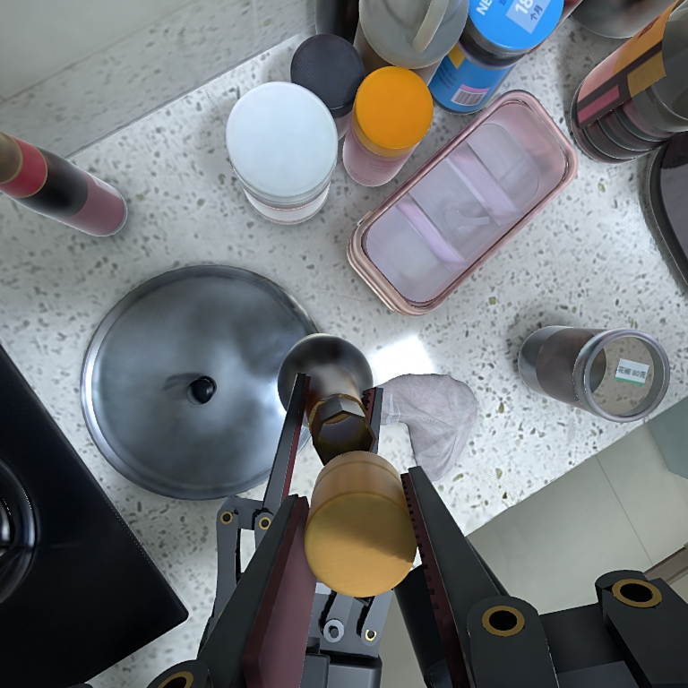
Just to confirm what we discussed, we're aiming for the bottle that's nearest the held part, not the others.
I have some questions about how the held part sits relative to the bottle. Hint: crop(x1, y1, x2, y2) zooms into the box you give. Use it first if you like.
crop(230, 400, 450, 620)
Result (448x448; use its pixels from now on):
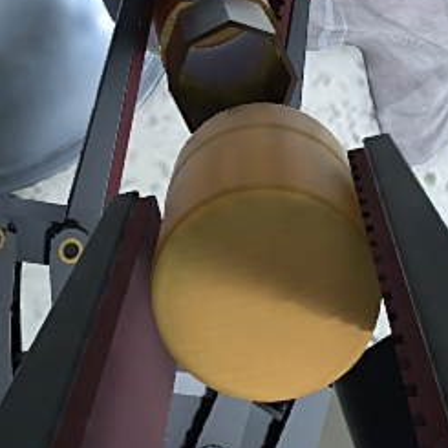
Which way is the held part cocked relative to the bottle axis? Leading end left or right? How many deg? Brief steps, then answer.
Leading end at (262, 189)
30 mm back along its center line: (265, 290)
If it were straight, that would be at (291, 278)
The difference has a component of 28.1 px left
At about 6.92 px/mm, that's 28.1 / 6.92 = 4.1 mm
Its tail end leans asin(4.1 / 30) = 8° that way, so its leading end points right
Answer: Right, 8°
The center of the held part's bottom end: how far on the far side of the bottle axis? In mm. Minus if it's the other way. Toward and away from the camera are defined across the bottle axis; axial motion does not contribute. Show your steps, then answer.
Leading end at (262, 189), bottle at (233, 83)
Gap along the axis ≈ 33.1 mm
Pushed straight on, it lands at (241, 124)
Its miss has a component of 41.1 px away from the camera
Scale that way ≈ 4.45 px/mm
Offset = 41.1 / 4.45 = 9.2 mm
Answer: 9.2
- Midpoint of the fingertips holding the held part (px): (265, 236)
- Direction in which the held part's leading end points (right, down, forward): [0.02, -0.14, 0.99]
